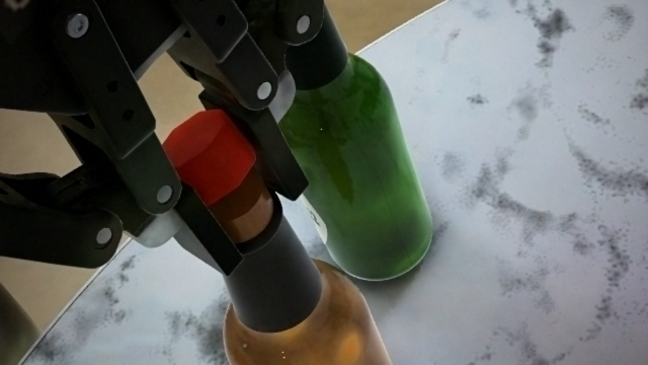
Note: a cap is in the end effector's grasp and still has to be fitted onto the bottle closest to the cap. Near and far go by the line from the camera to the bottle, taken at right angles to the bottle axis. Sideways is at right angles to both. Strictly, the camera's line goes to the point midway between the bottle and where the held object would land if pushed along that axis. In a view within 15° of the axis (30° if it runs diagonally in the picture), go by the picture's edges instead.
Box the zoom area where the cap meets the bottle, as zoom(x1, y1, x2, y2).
zoom(190, 110, 360, 280)
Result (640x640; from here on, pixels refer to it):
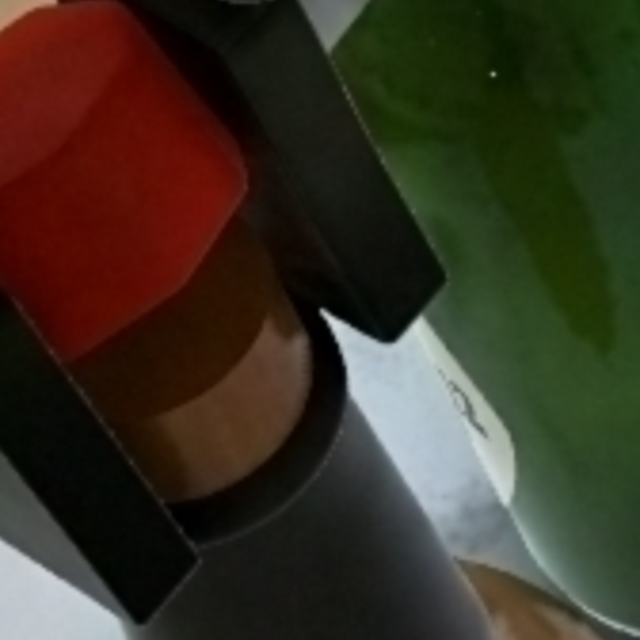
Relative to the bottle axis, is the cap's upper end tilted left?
Yes
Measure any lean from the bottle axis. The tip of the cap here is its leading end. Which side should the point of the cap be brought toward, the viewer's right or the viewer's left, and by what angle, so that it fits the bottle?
The viewer's left, 10°
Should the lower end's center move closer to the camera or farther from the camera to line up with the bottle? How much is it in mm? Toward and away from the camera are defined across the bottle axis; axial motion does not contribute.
Farther, 0.4 mm
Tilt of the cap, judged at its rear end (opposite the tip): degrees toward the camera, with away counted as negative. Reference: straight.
-22°
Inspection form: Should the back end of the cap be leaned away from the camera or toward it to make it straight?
The back end should be leaned 22° toward the camera.
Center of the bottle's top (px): (140, 306)
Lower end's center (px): (108, 245)
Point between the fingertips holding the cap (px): (208, 404)
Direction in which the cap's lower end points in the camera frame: [0.53, 0.67, 0.52]
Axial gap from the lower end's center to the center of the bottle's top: 8.2 mm
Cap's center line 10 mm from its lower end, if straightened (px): (63, 164)
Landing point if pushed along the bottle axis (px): (144, 309)
